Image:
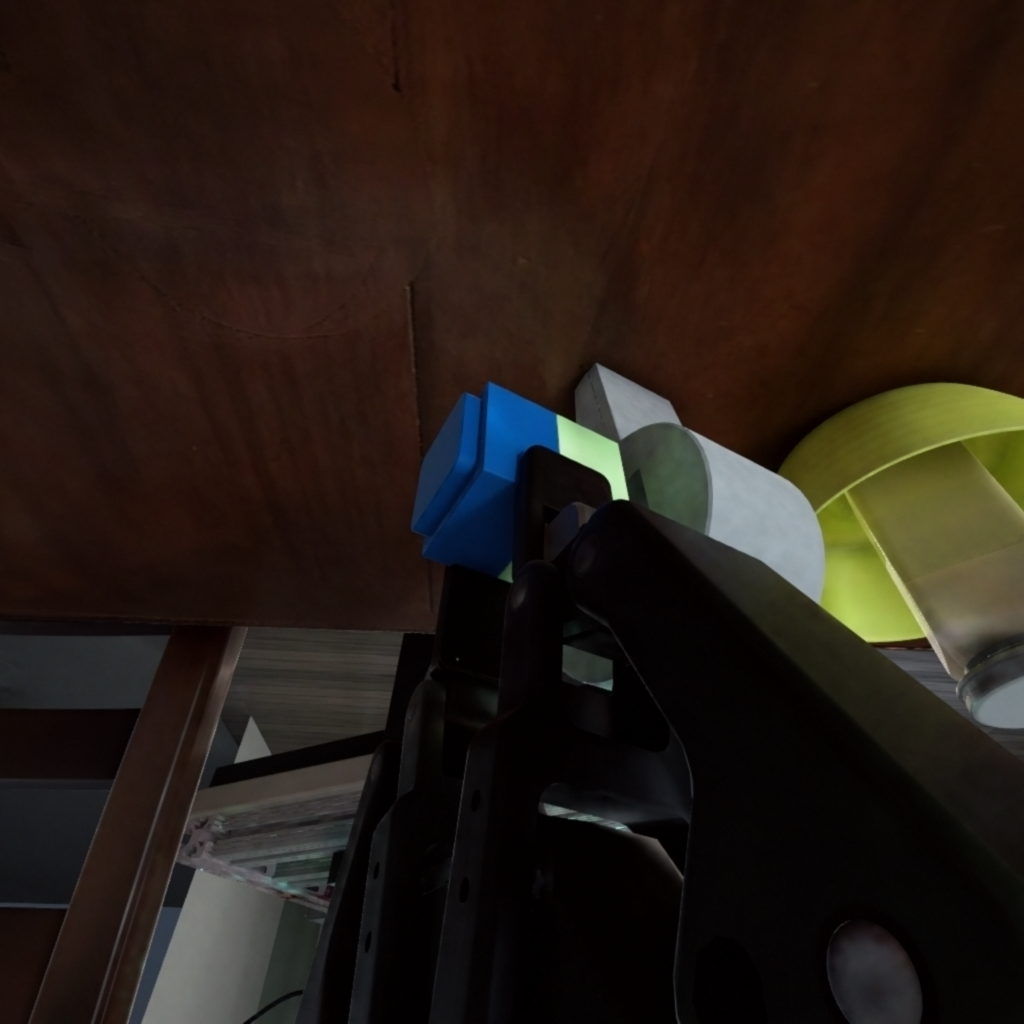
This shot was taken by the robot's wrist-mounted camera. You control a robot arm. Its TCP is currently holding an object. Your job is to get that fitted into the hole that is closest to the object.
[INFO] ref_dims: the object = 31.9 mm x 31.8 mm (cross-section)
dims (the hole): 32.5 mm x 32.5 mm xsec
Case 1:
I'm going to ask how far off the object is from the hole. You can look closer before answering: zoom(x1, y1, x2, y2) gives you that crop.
zoom(360, 330, 790, 760)
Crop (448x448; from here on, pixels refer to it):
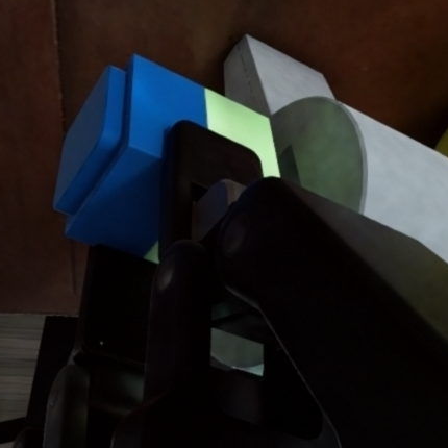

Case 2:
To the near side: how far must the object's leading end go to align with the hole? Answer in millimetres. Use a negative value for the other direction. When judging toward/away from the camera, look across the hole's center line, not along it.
-3

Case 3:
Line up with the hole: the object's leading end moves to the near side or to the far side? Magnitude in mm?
3 mm to the far side

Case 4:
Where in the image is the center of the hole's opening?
[262, 225]

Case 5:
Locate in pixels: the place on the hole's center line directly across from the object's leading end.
[228, 211]

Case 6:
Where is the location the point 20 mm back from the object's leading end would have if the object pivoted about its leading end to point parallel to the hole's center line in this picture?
[168, 172]

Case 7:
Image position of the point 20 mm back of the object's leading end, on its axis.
[168, 172]

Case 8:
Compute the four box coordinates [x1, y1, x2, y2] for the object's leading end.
[201, 117, 287, 286]

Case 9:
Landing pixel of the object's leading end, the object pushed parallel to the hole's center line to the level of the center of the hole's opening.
[272, 215]

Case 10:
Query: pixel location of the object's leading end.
[238, 201]

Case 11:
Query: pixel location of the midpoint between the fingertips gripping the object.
[171, 188]

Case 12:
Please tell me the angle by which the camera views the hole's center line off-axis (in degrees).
60
